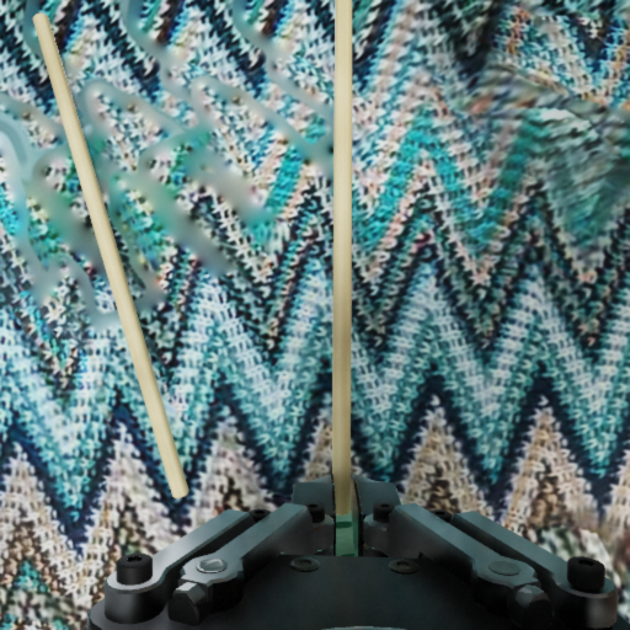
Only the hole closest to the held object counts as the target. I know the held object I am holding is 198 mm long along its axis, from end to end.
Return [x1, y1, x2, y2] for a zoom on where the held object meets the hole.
[230, 380, 400, 550]
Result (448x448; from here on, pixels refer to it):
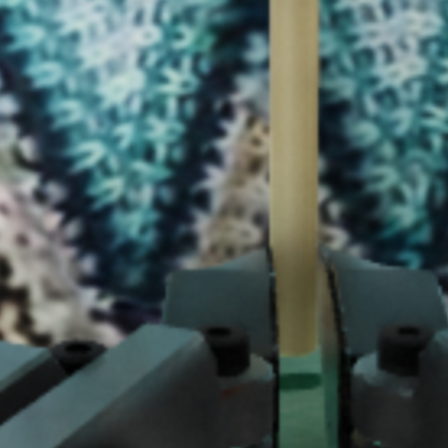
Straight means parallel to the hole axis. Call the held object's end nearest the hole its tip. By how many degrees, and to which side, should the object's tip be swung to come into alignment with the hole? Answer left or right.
5 degrees, right
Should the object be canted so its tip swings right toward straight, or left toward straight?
Right
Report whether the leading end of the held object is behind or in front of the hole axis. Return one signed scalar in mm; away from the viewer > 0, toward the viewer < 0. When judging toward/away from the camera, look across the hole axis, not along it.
-3.2
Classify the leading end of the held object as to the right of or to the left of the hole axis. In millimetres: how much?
0.1 mm left
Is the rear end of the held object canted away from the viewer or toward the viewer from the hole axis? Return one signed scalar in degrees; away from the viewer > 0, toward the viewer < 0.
3
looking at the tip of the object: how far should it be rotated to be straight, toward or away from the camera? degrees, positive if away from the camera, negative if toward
+3°
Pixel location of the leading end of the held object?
[292, 353]
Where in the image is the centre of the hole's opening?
[296, 381]
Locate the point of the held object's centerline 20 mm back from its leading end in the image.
[293, 196]
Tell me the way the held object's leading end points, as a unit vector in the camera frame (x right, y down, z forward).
[-0.01, 1.00, -0.06]
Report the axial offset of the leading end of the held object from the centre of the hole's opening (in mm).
4.7
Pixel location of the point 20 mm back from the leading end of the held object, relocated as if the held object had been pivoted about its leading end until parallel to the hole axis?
[281, 198]
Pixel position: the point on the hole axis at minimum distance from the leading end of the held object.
[293, 346]
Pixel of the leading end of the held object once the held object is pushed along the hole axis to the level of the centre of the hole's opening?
[295, 389]
